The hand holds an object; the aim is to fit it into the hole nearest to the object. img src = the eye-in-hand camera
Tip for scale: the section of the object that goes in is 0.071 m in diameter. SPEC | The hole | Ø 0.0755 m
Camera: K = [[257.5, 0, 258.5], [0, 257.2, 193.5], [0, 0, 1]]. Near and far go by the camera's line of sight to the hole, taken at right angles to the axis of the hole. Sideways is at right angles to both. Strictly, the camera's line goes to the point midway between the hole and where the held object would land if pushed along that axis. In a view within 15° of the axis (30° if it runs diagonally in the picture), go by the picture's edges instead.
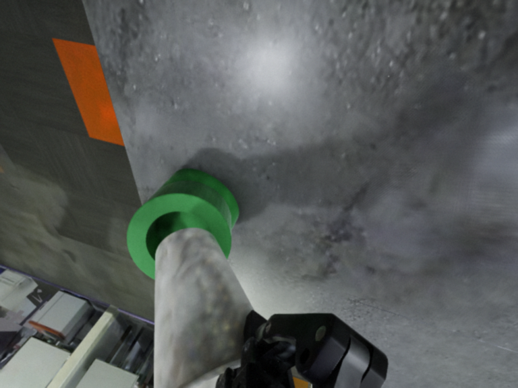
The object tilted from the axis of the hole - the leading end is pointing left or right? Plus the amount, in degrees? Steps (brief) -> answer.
Leading end at [187, 250]
50 mm back along its center line: [196, 286]
If it were straight, that would be at [178, 277]
The difference has a component of 20.7 px right
At about 1.1 px/mm, that's 20.7 / 1.1 = 18.8 mm
Its tail end leans asin(18.8 / 50) = 22° that way, so its leading end points left
Final answer: left, 22°

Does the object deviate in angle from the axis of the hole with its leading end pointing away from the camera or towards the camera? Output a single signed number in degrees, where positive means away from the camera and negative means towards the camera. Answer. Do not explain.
-8
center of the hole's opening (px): [180, 242]
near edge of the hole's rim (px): [190, 213]
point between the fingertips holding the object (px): [253, 329]
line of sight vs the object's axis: 44°
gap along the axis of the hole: 17.8 mm
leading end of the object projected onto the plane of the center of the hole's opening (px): [189, 243]
